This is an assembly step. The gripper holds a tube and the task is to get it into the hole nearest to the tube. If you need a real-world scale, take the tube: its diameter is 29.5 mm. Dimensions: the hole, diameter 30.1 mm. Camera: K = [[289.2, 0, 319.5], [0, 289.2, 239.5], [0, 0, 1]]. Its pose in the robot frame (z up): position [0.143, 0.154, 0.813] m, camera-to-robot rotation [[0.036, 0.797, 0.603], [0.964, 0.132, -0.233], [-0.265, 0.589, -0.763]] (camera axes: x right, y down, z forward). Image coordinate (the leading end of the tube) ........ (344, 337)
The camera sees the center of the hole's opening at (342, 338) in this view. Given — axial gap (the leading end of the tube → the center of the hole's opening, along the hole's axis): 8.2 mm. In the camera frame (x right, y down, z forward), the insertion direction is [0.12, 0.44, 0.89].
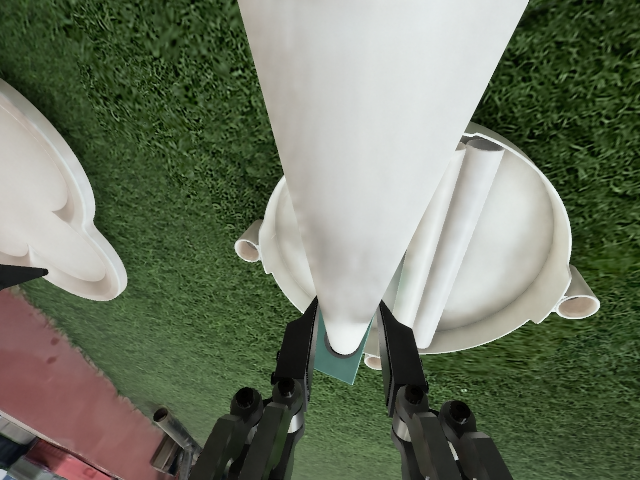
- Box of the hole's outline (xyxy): [327, 322, 358, 355]
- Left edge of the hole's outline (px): (327, 338)
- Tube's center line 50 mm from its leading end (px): (345, 328)
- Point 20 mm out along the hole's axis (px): (341, 335)
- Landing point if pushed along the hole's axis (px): (344, 338)
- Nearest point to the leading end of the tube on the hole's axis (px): (342, 337)

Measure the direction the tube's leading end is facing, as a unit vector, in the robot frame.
[0.89, -0.09, -0.44]

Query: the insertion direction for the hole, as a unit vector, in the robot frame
[0.89, -0.03, -0.45]

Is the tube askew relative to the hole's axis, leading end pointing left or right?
Left

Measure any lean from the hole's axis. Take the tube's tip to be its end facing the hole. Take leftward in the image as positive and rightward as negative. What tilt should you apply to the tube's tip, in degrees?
-3.2°

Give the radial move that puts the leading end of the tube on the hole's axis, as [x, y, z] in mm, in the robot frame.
[0.0, -2.2, 0.2]

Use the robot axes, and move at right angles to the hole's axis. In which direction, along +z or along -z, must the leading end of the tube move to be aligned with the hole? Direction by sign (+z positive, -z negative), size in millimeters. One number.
0.2
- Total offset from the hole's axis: 2.2 mm
